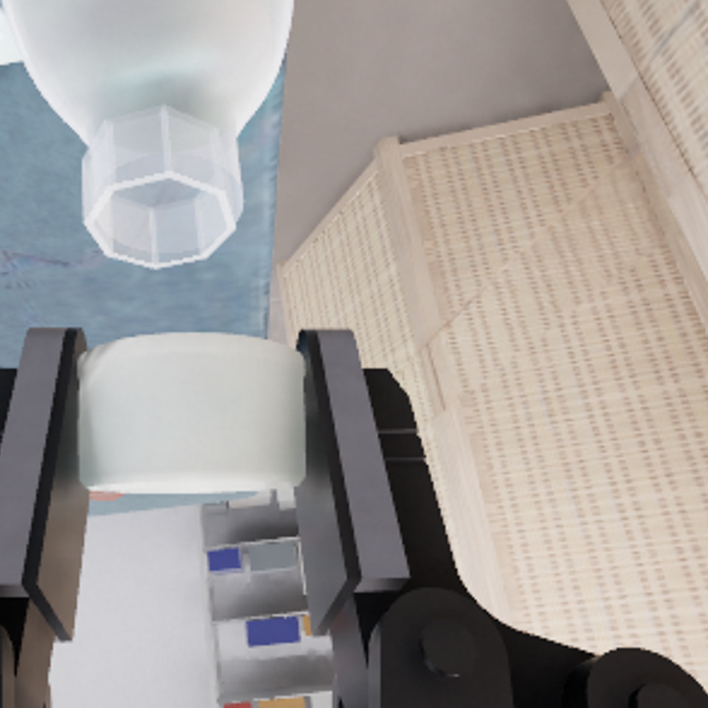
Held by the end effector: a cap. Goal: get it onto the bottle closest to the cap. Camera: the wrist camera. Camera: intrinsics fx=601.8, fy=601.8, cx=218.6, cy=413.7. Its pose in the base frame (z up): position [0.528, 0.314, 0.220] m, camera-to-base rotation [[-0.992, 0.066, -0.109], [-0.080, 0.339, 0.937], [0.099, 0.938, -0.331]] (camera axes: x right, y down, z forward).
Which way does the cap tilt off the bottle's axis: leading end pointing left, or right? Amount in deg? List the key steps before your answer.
Leading end at (192, 367)
10 mm back along its center line: (192, 437)
If it were straight, that would be at (198, 434)
The difference has a component of 5.5 px left
At about 7.28 px/mm, that's 5.5 / 7.28 = 0.8 mm
Its back end leans asin(0.8 / 10) = 5° that way, so its leading end points right
Answer: 5 degrees right
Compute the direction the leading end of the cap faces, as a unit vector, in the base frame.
[-0.07, -0.17, -0.98]
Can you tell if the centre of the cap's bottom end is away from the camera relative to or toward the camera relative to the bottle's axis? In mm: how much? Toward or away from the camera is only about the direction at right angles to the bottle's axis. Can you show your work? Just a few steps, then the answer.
Leading end at (192, 367), bottle at (162, 225)
Gap along the axis ≈ 31.2 mm
Pushed straight on, it lands at (175, 188)
Its miss has a component of 36.3 px toward the camera
Scale that way ≈ 3.98 px/mm
Offset = 36.3 / 3.98 = 9.1 mm
Answer: 9.1 mm toward
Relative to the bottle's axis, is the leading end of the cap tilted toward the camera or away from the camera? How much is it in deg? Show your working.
If it were straight, the cap would be seen about 66° from end-on
It's seen about 75° from end-on
Its back end leans 75 - 66 = 9° away from the camera, so its leading end points toward the camera
Answer: 9 degrees toward
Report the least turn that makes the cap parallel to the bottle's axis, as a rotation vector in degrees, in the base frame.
[10, -4, 0]
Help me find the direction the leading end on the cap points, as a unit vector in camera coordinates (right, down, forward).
[-0.02, -0.98, 0.18]
